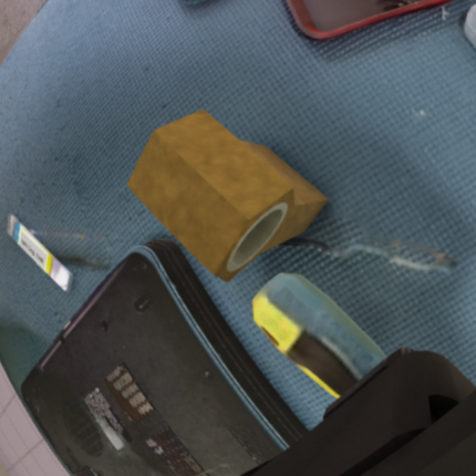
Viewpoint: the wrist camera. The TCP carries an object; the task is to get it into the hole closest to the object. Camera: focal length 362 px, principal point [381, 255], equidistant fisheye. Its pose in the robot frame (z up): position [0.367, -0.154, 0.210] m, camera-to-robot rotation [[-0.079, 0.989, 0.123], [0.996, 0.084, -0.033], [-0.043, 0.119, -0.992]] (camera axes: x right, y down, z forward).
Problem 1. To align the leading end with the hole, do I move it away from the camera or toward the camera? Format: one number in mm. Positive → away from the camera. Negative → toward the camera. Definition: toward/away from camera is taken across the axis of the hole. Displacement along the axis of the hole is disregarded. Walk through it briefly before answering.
Leading end at [264, 285], hole at [258, 237]
Gap along the axis ≈ 14.1 mm
Pushed straight in, it lands at [235, 258]
Its miss has a component of 3.6 px toward the camera
Scale that way ≈ 0.7 px/mm
Offset = 3.6 / 0.7 = 5.1 mm
Final answer: +5.1

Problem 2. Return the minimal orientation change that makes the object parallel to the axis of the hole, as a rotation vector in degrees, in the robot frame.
[0, 0, 4]

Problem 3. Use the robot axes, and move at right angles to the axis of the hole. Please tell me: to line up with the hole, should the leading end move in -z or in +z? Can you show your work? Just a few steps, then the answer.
Move down in the image ≈ -11.0 mm, along [0.76, -0.55, 0.34]
Move away from the camera ≈ 5.2 mm, along [0.28, -0.20, -0.94]
z: -11.0 × 0.34 + 5.2 × -0.94 = -8.6 mm
Final answer: -z

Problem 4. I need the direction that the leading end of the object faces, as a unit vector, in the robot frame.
[-0.64, -0.77, -0.01]

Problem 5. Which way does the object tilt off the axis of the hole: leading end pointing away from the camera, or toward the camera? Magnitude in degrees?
1 degree toward

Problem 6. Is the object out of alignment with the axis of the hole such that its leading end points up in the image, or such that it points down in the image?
Up

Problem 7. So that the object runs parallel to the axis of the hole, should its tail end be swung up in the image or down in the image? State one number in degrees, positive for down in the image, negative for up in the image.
-4

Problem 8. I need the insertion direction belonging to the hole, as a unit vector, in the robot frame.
[-0.58, -0.81, 0.00]
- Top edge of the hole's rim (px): [282, 210]
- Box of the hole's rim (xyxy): [232, 208, 282, 265]
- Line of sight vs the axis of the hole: 76 degrees
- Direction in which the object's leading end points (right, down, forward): [-0.72, -0.69, -0.04]
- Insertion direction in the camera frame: [-0.76, -0.65, -0.04]
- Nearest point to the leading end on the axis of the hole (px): [286, 262]
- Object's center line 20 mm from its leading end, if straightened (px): [309, 323]
